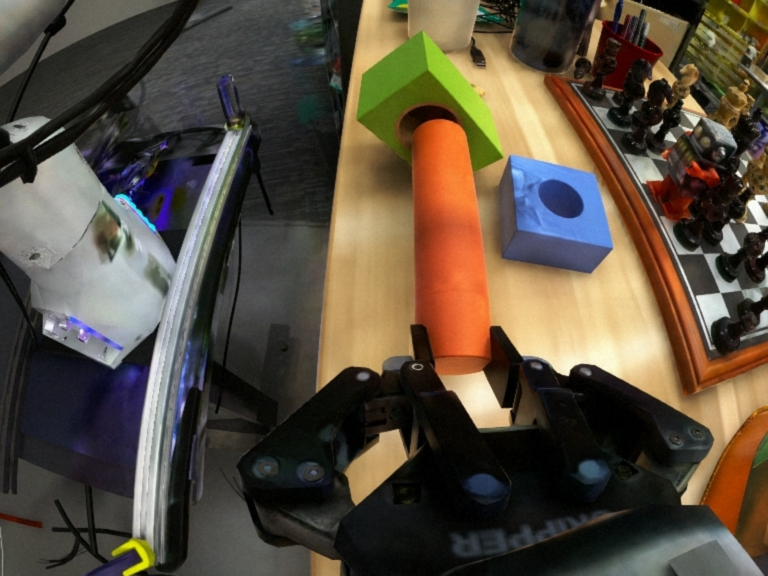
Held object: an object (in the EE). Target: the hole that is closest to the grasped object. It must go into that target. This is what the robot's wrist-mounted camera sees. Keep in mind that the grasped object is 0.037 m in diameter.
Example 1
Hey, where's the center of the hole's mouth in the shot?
(429, 129)
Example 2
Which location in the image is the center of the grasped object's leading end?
(439, 140)
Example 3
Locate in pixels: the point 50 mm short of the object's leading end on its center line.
(444, 195)
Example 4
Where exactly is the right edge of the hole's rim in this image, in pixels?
(459, 127)
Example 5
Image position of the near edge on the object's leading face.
(436, 118)
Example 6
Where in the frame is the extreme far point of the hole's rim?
(432, 152)
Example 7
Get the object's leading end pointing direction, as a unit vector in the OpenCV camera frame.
[0.03, -0.90, 0.44]
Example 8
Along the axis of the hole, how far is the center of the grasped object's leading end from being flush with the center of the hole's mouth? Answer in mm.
5.8 mm
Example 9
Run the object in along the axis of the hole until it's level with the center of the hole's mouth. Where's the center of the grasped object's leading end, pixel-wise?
(438, 134)
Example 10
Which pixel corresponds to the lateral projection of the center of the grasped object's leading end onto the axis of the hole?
(429, 135)
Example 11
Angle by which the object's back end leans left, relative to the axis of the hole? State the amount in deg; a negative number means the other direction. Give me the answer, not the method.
1
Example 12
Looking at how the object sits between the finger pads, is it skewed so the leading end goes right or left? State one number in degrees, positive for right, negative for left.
1
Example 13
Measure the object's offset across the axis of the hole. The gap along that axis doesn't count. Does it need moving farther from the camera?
No.
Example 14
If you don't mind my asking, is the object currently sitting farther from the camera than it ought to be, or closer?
farther
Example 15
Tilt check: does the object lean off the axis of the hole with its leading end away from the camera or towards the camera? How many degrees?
towards, 1°
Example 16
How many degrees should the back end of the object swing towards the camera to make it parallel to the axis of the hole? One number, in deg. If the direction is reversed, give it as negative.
1
